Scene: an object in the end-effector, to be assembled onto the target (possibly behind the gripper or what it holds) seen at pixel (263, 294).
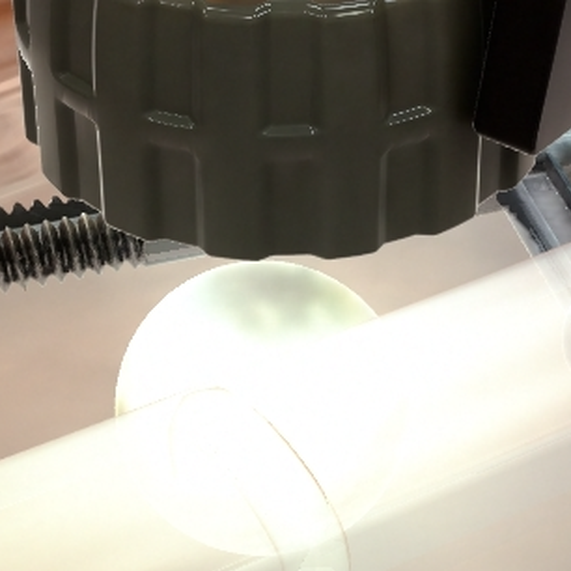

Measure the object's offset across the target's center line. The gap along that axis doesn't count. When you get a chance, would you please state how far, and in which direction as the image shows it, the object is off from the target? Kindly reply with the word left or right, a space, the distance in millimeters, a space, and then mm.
right 2.7 mm
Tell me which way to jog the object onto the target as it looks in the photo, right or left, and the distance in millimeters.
Left, 2.7 millimeters
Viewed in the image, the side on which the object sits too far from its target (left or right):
Right
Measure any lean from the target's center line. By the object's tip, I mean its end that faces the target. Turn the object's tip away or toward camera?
away
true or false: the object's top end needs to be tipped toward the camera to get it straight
true
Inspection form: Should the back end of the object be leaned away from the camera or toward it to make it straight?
The back end should be leaned 1.9° toward the camera.
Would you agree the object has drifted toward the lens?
No
